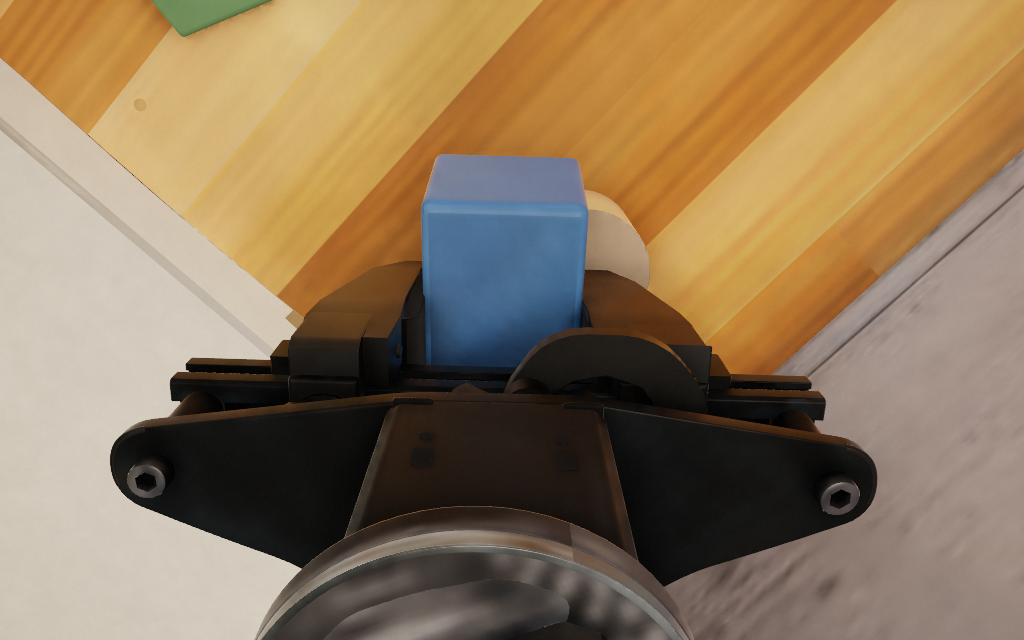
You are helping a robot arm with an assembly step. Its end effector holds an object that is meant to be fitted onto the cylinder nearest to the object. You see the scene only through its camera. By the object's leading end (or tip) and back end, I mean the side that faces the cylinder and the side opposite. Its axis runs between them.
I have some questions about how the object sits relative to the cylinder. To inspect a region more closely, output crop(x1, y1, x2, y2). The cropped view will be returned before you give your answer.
crop(290, 50, 820, 580)
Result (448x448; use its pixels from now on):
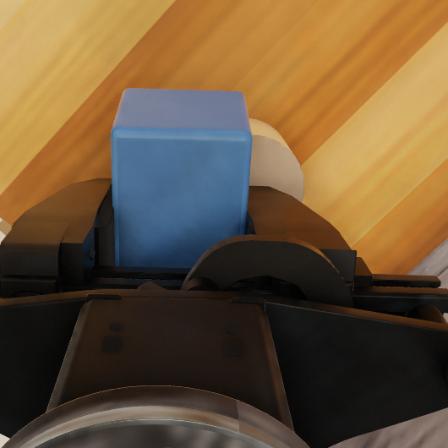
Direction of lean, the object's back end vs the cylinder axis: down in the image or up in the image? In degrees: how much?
down, 10°
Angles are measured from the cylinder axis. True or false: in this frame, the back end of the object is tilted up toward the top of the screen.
False
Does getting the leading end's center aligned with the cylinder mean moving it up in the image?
yes
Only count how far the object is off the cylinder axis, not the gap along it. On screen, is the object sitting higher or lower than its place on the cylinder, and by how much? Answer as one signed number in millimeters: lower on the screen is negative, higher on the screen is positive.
-3 mm
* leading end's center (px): (181, 204)
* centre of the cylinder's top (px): (249, 189)
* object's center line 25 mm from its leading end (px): (178, 251)
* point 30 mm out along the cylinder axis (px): (259, 222)
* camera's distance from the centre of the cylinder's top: 18.5 cm
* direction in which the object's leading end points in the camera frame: [0.01, -0.45, 0.89]
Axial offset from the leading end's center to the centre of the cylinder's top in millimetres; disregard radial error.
Hard to tell from nearly end-on: roughly 0 to 9 mm. A side view would settle it.
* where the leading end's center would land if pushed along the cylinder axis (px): (181, 198)
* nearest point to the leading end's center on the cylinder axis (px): (251, 194)
